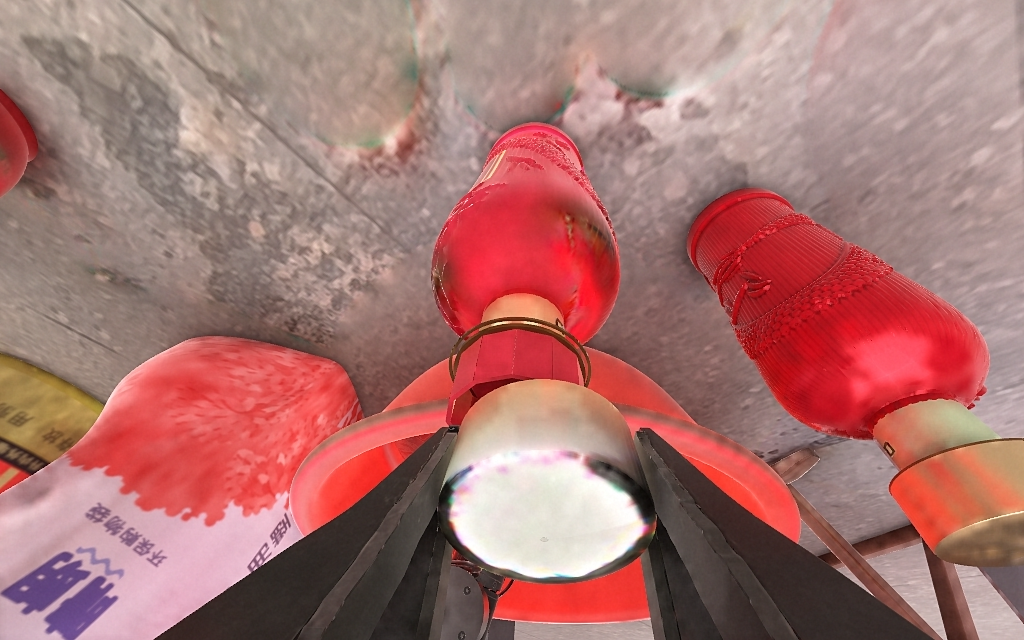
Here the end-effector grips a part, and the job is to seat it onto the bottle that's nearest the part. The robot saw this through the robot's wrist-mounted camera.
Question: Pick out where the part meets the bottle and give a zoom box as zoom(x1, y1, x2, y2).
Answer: zoom(340, 300, 680, 640)
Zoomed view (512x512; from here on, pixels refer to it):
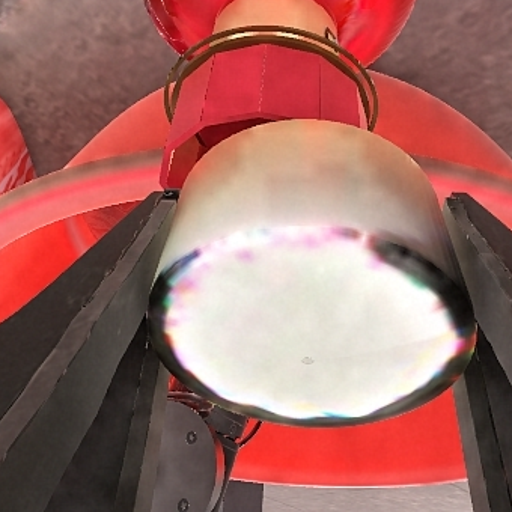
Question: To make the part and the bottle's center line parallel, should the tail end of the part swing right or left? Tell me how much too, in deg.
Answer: 0 degrees
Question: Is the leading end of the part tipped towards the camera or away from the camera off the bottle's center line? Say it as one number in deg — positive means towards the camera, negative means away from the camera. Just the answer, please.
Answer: -10
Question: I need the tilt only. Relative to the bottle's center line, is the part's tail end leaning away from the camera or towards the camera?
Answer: Towards
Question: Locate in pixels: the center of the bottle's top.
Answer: (264, 187)
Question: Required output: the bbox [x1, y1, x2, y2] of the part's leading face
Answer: [179, 116, 439, 302]
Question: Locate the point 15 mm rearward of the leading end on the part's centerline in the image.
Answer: (306, 296)
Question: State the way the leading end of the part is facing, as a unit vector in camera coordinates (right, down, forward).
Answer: [0.08, -0.47, 0.88]
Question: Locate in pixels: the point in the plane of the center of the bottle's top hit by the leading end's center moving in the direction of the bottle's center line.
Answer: (306, 189)
